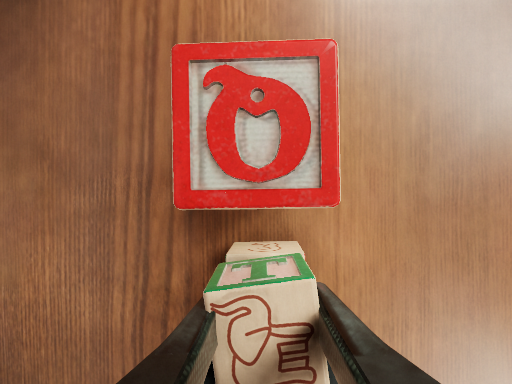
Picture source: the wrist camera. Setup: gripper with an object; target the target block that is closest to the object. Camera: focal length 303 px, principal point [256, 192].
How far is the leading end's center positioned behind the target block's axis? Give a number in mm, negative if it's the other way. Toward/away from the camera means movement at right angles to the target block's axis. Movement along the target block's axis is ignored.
-0.1

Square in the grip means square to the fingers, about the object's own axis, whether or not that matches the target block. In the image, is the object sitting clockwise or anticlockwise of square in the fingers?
anticlockwise

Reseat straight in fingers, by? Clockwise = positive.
+5.4°

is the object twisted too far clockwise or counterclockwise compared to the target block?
counterclockwise

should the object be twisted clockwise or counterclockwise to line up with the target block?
clockwise

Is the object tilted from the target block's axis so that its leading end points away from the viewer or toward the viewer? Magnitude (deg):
1.0° toward

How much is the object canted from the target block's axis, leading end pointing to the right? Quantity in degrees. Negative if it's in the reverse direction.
-1.4
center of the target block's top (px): [265, 293]
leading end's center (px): [264, 299]
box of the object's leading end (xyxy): [217, 251, 311, 346]
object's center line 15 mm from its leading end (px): [265, 317]
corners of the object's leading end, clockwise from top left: [217, 262], [300, 251], [311, 335], [229, 346]
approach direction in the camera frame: [0.04, 0.00, 1.00]
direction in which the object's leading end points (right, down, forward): [0.01, -0.02, 1.00]
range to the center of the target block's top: 11.9 cm
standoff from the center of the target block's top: 6.0 mm
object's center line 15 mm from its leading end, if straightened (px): [264, 316]
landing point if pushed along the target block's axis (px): [265, 293]
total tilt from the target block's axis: 1.7°
